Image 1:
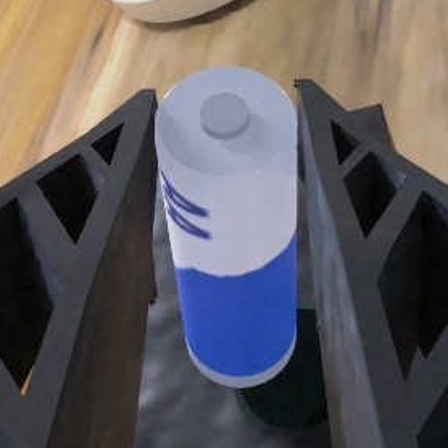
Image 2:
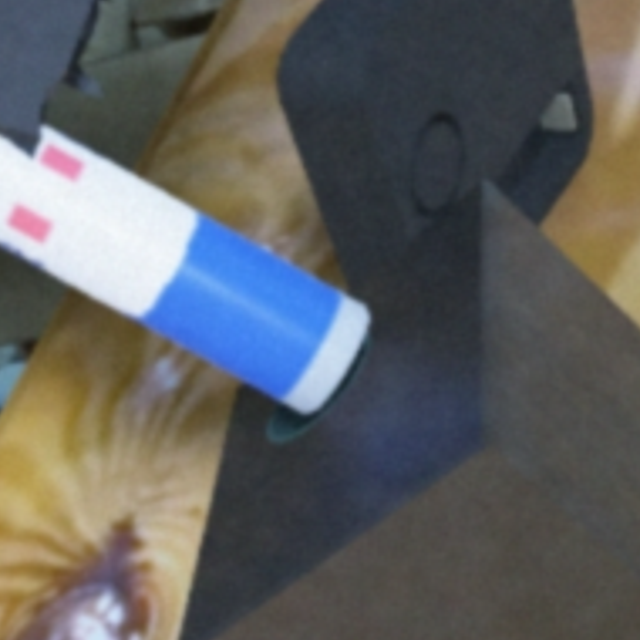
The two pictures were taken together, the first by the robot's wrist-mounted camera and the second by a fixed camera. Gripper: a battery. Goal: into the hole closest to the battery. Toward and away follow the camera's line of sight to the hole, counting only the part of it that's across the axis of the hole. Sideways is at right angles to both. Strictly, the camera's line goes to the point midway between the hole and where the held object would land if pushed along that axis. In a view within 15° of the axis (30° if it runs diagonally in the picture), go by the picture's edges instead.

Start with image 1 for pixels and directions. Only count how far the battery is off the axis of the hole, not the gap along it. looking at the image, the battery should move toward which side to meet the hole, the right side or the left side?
the right side
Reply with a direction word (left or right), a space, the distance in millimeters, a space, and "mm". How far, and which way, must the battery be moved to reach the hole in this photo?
right 4.2 mm
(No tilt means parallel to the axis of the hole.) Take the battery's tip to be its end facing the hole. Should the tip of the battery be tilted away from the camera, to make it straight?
No
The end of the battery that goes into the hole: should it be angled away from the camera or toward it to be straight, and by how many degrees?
Toward the camera, 8°
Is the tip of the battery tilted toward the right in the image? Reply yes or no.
no
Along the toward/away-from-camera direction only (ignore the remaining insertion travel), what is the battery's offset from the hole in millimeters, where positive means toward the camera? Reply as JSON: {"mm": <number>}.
{"mm": -6.8}
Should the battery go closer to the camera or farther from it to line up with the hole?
Closer
